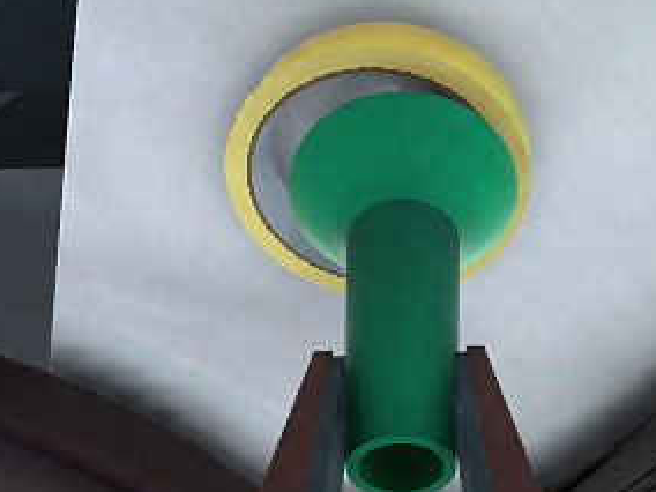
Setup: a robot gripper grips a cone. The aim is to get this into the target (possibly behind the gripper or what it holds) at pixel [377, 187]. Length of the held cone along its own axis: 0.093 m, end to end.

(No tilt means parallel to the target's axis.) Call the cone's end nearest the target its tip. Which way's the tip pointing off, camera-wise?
Toward the camera.

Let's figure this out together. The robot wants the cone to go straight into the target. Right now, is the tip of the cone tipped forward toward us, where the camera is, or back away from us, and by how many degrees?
Forward toward us, 4 degrees.

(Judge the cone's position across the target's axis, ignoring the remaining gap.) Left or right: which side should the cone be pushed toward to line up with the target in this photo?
left

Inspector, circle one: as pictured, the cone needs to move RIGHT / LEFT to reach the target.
Left

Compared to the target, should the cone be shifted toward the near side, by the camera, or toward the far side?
Toward the far side, 3.9 mm.

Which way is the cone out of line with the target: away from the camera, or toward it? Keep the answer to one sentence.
It is out of line toward the camera.

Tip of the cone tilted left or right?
Left

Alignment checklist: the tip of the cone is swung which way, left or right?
left
